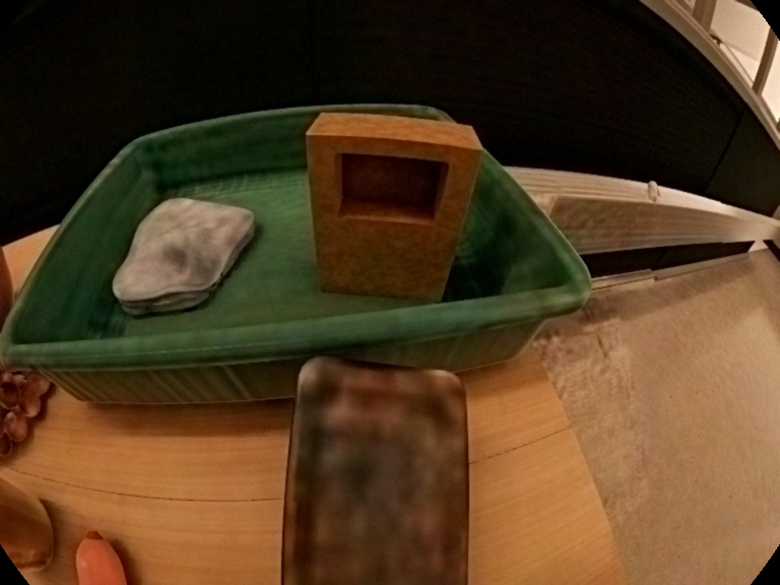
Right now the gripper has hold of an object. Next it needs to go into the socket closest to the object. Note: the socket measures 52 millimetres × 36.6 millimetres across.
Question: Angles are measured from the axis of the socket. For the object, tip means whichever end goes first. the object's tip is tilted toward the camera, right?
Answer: yes

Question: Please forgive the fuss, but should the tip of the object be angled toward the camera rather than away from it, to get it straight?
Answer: No

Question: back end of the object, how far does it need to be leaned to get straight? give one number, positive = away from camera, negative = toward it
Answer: -7°

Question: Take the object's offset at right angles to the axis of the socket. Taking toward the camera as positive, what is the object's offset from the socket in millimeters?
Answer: -17.5 mm

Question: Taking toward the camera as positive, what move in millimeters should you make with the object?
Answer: 17.5 mm

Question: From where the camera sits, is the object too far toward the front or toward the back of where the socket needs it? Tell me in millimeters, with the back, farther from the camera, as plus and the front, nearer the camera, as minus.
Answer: +17.5 mm

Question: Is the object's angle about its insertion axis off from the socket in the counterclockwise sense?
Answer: No.

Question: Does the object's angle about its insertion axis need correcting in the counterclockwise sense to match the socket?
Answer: Yes.

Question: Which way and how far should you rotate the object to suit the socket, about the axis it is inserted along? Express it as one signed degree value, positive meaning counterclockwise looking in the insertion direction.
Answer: +12°

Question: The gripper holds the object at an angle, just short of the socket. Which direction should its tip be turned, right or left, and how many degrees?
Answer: Right, 2 degrees
